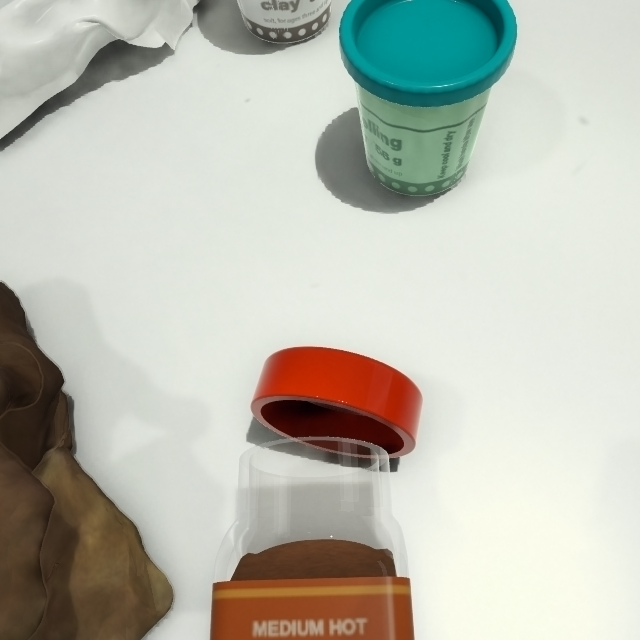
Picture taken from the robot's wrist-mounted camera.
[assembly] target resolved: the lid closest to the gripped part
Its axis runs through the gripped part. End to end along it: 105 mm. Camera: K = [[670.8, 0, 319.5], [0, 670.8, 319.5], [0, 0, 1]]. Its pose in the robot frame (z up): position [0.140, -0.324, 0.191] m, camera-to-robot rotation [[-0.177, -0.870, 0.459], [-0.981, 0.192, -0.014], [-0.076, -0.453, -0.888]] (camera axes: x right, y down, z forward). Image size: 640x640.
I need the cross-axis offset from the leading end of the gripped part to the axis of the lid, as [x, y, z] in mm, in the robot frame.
[-1.0, -2.2, -0.5]
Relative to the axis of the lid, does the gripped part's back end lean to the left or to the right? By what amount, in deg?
14.8° right
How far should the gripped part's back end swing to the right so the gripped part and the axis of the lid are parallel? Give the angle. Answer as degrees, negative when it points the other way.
-14.8
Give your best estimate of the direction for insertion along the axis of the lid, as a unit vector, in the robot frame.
[0.91, -0.41, 0.00]
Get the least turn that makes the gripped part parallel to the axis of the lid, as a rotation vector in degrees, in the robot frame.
[0, 0, -15]
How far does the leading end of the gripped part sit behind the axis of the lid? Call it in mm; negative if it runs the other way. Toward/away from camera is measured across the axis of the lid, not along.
0
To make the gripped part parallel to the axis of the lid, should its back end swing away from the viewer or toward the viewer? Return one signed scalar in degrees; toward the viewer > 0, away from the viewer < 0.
-2.6
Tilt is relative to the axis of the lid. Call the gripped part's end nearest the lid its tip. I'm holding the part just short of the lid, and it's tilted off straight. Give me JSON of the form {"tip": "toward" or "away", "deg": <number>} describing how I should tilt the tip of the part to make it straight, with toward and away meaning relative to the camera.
{"tip": "toward", "deg": 2.6}
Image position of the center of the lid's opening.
(331, 428)
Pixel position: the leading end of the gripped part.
(313, 459)
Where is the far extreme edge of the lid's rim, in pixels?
(326, 447)
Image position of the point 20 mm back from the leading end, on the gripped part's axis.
(315, 540)
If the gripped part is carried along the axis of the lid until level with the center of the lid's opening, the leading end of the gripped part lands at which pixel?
(322, 426)
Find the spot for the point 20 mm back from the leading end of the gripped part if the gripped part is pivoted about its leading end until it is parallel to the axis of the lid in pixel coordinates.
(293, 538)
